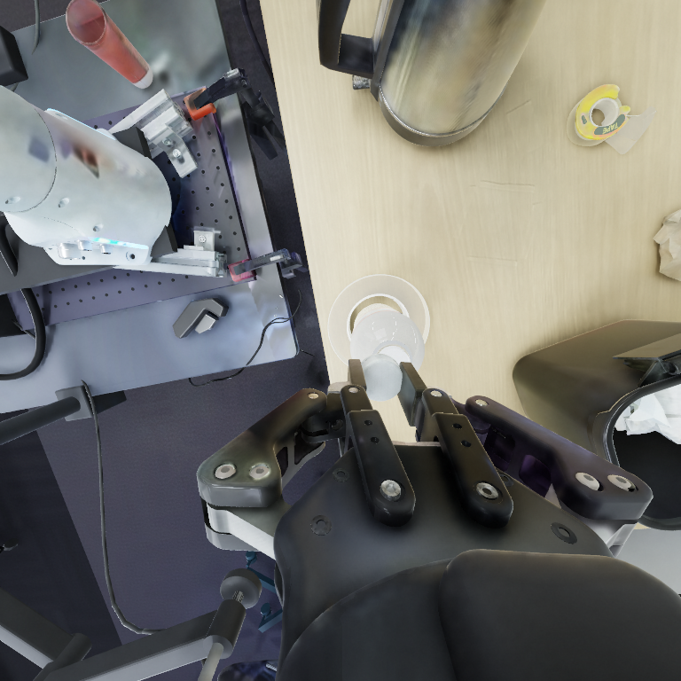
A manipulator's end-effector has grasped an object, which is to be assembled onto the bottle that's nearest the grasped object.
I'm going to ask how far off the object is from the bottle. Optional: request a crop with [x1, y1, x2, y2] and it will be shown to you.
[320, 330, 420, 430]
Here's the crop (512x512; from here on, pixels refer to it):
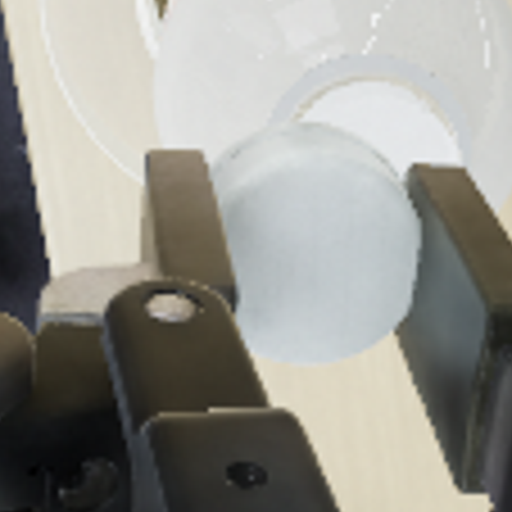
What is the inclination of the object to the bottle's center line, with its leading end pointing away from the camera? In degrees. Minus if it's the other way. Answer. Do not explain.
-6
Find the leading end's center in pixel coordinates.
(298, 227)
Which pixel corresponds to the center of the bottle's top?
(376, 177)
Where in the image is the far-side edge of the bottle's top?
(399, 254)
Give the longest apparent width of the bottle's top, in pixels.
169
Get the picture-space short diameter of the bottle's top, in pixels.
160
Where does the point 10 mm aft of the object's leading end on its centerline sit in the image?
(310, 260)
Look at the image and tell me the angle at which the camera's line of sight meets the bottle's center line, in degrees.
17
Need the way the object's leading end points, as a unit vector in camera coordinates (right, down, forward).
[-0.01, -0.27, 0.96]
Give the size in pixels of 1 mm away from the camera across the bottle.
7.3
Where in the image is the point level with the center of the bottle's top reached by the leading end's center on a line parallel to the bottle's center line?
(292, 197)
